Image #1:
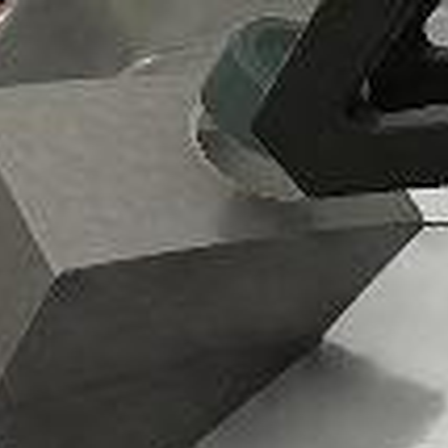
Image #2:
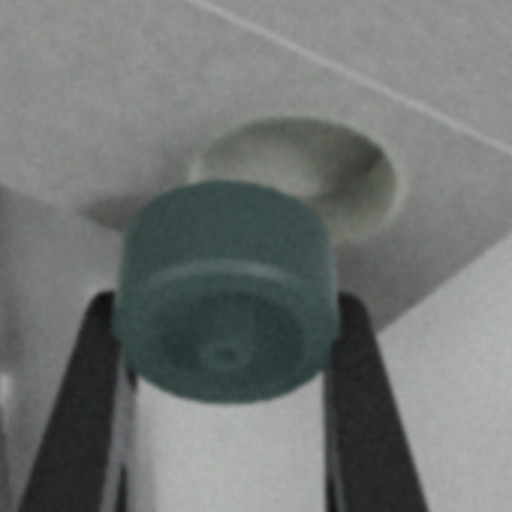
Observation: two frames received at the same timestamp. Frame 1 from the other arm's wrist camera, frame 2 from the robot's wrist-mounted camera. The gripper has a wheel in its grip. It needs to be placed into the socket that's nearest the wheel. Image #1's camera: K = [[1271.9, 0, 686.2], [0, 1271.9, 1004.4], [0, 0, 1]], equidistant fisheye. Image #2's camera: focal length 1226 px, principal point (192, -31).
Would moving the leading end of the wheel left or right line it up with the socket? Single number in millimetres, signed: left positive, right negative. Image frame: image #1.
-2

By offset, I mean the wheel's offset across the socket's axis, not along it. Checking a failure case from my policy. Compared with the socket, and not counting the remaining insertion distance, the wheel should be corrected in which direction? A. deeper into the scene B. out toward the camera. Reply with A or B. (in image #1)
A

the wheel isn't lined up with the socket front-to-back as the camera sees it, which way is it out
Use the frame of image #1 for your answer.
forward, toward the camera

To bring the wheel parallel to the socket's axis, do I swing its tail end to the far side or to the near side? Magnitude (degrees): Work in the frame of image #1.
near side, 1 deg

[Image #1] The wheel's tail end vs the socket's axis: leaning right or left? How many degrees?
left, 4 deg

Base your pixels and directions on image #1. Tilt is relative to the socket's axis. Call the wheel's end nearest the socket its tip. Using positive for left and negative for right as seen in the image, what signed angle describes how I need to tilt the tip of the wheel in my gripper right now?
4°

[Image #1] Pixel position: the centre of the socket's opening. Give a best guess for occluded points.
(262, 147)

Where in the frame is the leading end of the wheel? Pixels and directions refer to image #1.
(267, 116)

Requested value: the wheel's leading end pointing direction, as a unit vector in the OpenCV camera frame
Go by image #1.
[-0.64, 0.26, 0.72]

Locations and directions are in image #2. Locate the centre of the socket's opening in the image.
(291, 187)

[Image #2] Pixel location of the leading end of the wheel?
(227, 249)

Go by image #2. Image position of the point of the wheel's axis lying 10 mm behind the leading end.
(225, 333)

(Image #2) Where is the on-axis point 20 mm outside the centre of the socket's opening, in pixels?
(294, 355)

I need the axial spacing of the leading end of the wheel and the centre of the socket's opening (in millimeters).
9 mm

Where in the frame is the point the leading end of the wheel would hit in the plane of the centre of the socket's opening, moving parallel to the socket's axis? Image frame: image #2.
(229, 175)

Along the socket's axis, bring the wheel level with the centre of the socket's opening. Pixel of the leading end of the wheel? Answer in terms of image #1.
(234, 159)
